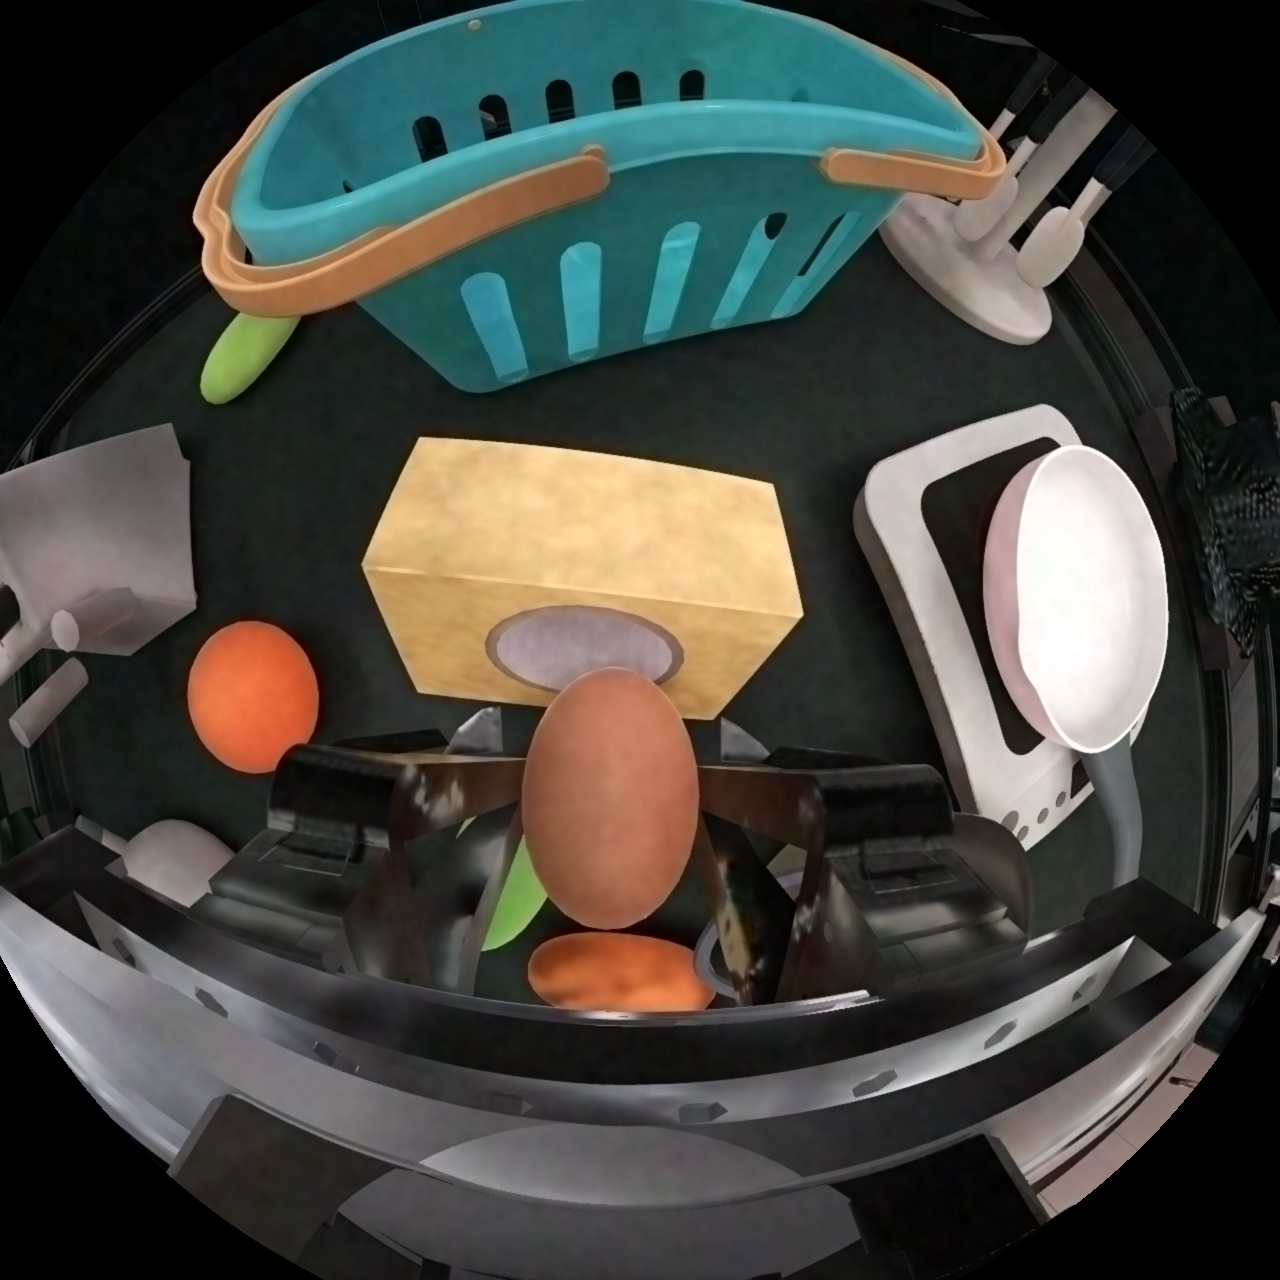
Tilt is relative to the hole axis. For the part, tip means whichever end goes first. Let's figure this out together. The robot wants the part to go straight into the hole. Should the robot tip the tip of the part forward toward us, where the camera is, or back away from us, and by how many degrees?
Back away from us, 5 degrees.
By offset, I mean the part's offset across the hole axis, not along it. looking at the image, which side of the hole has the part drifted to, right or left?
right
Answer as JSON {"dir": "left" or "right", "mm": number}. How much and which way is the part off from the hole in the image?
{"dir": "right", "mm": 8.1}
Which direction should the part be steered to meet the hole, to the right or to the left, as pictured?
It should be steered to the left.
